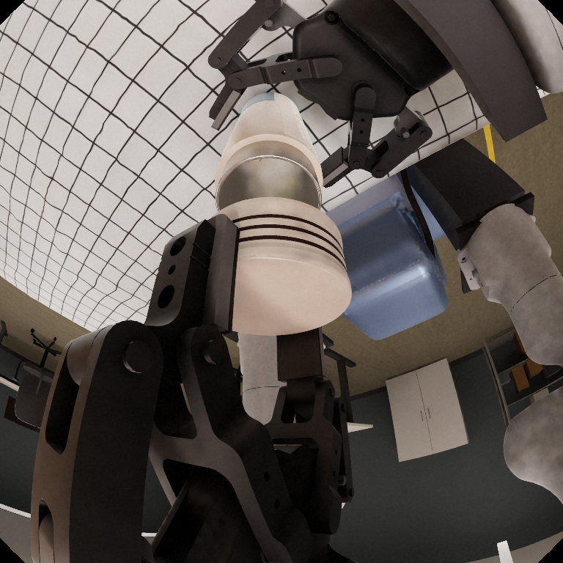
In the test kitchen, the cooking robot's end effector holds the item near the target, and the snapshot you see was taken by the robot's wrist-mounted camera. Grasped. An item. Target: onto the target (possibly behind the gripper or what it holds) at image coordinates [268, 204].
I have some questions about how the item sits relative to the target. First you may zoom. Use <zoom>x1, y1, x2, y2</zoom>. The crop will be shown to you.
<zoom>140, 120, 380, 360</zoom>
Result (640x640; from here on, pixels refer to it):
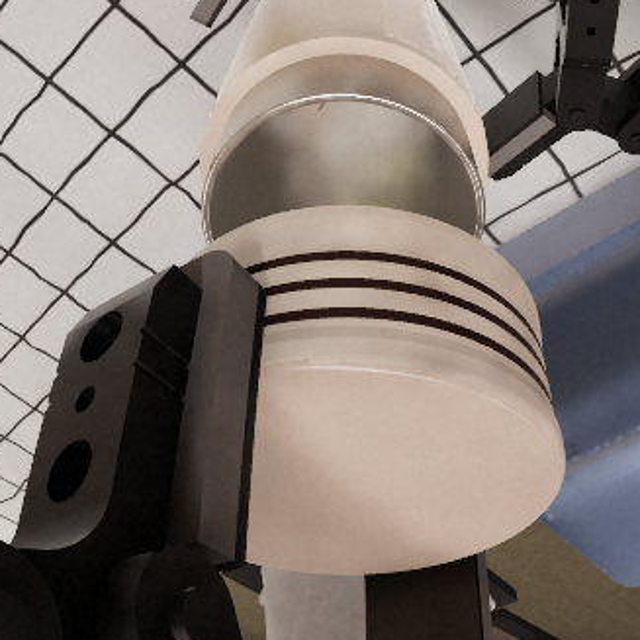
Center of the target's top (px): (343, 223)
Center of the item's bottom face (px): (347, 354)
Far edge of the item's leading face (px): (347, 451)
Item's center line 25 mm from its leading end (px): (347, 489)
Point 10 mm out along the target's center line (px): (342, 254)

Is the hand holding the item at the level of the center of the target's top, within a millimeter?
No
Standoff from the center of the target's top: 30 mm
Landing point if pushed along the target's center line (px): (348, 247)

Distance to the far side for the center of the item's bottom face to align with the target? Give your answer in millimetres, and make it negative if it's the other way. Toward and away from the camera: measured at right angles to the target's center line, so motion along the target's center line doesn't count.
-6

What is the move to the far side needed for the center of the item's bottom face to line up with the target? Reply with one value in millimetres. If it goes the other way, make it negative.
-6

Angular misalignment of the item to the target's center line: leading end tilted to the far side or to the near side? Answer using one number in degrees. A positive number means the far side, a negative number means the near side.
-7

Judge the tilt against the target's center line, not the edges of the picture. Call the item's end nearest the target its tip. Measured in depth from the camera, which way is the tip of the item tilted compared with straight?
Toward the camera
